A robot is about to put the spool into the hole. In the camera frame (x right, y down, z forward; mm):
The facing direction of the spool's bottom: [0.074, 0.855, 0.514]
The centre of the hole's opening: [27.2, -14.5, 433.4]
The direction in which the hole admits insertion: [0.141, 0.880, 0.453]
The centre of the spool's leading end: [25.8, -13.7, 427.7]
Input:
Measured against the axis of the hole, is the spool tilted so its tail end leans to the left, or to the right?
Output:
right

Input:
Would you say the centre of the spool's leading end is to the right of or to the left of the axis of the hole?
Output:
left

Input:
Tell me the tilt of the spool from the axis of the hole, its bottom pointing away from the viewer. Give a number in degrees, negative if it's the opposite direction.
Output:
3.8

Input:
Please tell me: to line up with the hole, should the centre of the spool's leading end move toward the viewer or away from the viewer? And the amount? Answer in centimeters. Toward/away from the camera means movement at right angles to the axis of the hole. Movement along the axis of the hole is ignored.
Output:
0.5 cm away
